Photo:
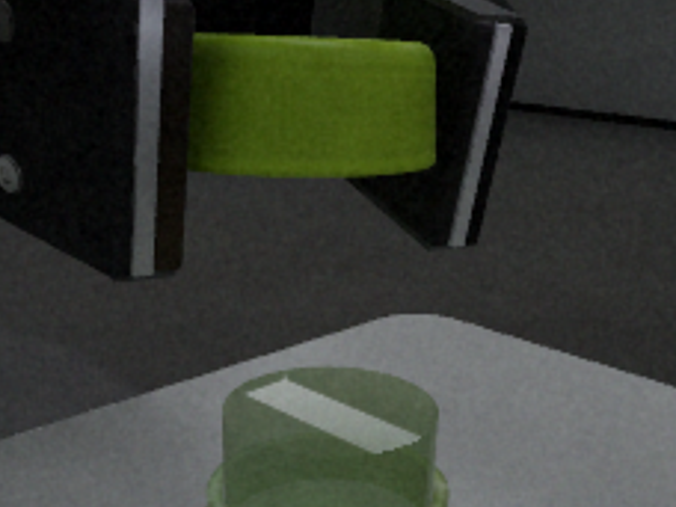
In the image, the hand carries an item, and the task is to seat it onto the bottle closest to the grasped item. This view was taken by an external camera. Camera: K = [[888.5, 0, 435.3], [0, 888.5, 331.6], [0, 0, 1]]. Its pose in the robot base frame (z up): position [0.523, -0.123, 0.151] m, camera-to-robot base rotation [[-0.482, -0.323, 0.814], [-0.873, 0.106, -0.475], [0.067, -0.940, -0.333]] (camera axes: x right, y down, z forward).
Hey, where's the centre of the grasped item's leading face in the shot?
(295, 158)

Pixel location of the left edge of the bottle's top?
(221, 405)

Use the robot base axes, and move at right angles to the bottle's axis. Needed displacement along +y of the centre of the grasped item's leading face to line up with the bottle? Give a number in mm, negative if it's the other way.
-4.5

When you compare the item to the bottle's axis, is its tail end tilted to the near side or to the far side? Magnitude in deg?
Far side, 3 deg

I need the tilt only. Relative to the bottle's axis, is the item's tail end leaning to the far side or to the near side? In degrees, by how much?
Far side, 3 deg

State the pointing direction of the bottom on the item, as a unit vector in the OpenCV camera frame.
[-0.03, 0.95, 0.30]

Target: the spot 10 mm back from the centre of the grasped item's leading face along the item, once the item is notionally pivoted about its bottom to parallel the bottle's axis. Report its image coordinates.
(297, 62)

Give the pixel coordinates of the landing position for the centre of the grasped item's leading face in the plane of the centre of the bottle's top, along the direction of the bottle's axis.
(292, 407)

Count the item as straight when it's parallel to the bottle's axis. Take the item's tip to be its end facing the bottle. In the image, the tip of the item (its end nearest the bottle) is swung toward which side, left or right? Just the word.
right

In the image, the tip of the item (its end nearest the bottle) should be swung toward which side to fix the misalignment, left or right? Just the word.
left

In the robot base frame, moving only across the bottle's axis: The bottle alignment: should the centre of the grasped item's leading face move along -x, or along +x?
-x

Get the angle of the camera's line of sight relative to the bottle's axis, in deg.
65 deg

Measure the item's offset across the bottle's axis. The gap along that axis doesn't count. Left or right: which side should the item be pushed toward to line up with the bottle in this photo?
right

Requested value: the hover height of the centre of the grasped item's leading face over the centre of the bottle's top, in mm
29.3 mm

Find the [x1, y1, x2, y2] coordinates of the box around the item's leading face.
[149, 144, 435, 177]

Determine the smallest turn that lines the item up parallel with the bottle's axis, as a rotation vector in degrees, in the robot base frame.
[1, -3, 0]

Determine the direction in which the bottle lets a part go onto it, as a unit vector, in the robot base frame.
[0.00, 0.00, -1.00]

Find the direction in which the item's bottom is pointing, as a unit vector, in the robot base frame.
[-0.05, -0.01, -1.00]

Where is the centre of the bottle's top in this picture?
(332, 406)

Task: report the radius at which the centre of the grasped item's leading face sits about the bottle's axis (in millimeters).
4.7 mm
